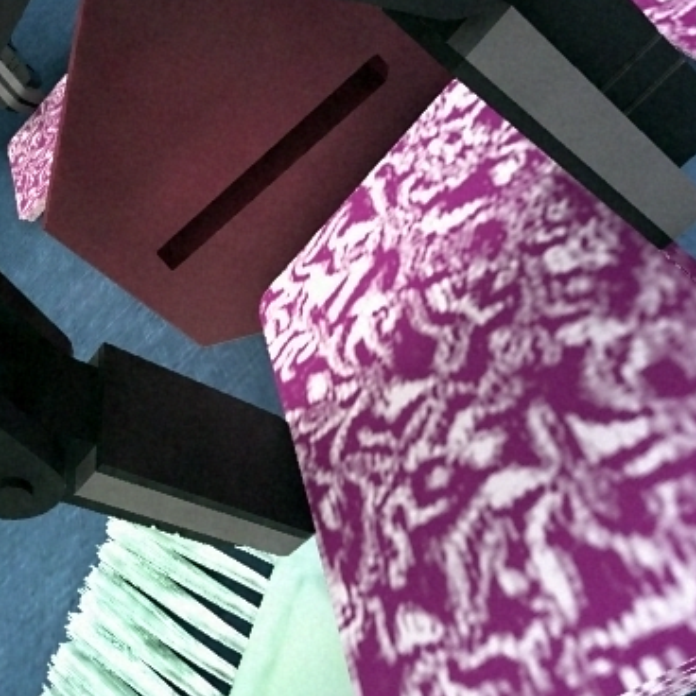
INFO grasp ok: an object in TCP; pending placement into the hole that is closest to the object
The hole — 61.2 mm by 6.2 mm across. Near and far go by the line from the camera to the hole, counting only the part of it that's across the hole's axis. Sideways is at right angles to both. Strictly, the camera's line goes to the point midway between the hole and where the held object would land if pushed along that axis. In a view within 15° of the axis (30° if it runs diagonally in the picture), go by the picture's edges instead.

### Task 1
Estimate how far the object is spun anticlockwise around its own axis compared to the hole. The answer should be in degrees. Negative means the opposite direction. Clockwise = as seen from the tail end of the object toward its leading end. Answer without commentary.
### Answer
12
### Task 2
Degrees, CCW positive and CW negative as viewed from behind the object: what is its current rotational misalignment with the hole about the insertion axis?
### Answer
12°
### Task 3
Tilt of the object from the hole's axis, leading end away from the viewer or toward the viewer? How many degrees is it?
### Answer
toward, 3°
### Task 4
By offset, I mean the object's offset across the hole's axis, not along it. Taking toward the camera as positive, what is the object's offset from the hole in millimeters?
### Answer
-7 mm
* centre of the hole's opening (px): [266, 169]
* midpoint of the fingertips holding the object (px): [430, 353]
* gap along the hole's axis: 15 mm
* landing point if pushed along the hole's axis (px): [336, 167]
